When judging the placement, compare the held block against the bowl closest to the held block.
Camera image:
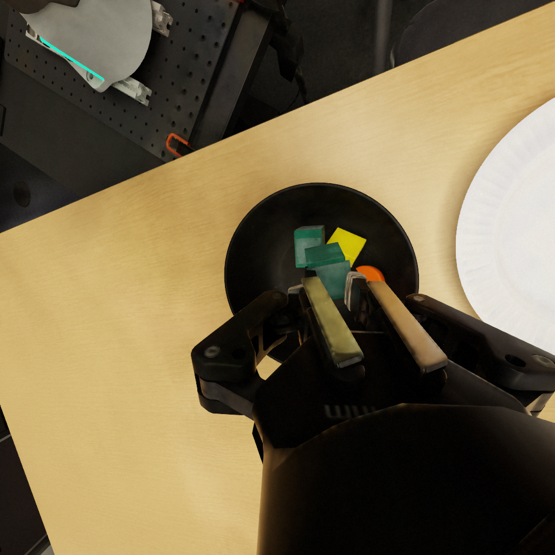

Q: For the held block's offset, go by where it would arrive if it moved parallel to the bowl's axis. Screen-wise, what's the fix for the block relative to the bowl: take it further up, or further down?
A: Take it further down on the screen.
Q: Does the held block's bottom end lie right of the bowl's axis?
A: yes
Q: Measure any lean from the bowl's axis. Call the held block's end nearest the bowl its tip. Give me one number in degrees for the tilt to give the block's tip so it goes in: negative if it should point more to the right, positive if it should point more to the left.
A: -13.8°
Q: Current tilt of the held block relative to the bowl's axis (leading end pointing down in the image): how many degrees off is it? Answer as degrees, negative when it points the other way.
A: -19.6
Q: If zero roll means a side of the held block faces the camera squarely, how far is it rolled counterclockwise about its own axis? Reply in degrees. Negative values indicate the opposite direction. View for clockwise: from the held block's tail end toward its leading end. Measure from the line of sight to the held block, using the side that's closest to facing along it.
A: -5.9
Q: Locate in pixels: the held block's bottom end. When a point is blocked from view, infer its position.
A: (324,264)
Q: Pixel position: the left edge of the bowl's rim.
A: (226,279)
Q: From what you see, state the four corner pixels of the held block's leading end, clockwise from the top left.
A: (304,248), (337,241), (342,279), (311,284)
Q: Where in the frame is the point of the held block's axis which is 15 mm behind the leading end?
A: (326,272)
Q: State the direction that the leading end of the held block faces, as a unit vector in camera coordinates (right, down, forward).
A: [0.05, -0.49, 0.87]
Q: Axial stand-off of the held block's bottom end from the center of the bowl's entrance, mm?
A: Can't tell exactly when looking along the axis: roughly 3 to 25 mm. A look from the side would help.
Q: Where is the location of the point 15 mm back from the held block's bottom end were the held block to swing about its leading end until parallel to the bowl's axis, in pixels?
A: (321,266)
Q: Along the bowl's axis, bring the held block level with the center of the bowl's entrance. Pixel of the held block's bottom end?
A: (325,262)
